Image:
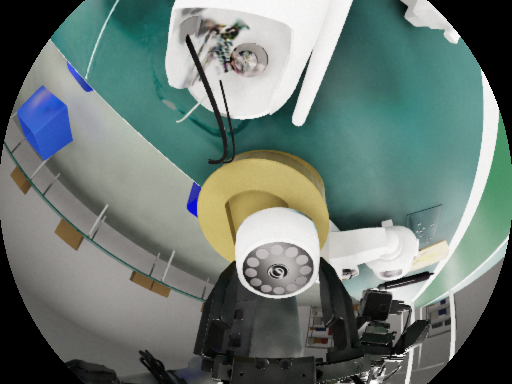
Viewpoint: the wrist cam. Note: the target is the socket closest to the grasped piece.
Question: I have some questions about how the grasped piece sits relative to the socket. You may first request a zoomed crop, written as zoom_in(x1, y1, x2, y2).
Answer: zoom_in(220, 130, 410, 320)
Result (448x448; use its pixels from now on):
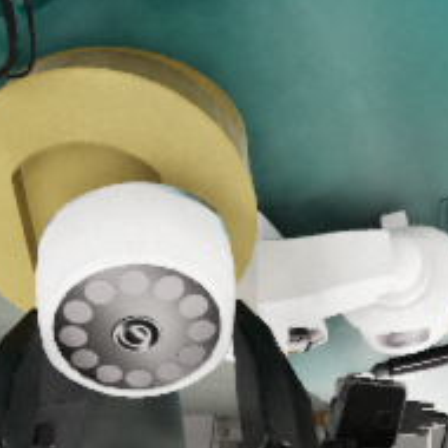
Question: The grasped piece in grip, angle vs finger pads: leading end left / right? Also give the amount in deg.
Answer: Left, 0.5 degrees
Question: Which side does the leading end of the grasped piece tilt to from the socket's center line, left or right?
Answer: Left
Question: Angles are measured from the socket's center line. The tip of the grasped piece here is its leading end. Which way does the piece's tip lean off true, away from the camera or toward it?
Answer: Away
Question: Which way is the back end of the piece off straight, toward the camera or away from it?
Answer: Toward the camera, by 10.8°.
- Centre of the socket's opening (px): [90, 231]
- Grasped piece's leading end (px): [136, 285]
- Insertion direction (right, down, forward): [0.24, -0.39, 0.89]
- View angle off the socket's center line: 37.7 degrees
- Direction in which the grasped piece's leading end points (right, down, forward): [0.11, -0.25, 0.96]
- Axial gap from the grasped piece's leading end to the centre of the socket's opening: 27 mm
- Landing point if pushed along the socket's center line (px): [145, 242]
